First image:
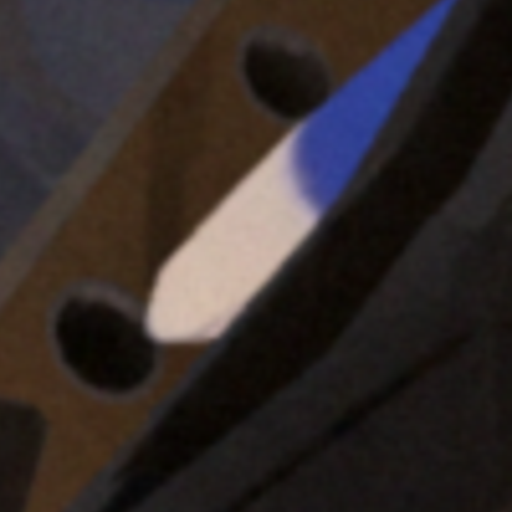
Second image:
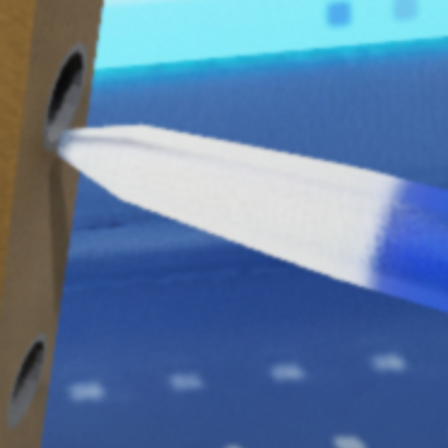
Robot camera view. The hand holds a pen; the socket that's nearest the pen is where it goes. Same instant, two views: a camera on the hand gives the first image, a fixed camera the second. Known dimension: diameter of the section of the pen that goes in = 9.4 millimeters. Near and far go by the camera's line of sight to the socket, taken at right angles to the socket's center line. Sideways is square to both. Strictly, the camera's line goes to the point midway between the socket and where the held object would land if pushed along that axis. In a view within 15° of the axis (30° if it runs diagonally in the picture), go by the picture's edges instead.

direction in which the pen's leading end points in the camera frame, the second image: [-0.87, -0.27, 0.42]
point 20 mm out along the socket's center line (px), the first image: (207, 247)
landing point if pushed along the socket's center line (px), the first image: (151, 334)
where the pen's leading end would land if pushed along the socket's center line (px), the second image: (50, 139)
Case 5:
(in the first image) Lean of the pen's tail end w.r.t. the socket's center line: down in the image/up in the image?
down
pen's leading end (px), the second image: (62, 142)
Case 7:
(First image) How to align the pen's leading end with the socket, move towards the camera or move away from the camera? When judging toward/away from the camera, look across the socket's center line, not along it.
towards
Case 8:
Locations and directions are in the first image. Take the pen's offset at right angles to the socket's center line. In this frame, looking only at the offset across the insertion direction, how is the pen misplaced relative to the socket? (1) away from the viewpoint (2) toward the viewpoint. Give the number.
1
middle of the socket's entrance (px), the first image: (106, 340)
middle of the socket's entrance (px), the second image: (65, 96)
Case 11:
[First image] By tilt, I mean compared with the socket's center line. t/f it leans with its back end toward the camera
true
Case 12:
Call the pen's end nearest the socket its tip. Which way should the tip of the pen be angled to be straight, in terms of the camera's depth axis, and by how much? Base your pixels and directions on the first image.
Toward the camera, 2°
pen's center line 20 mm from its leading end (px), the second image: (238, 192)
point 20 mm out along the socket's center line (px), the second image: (241, 147)
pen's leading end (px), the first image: (158, 328)
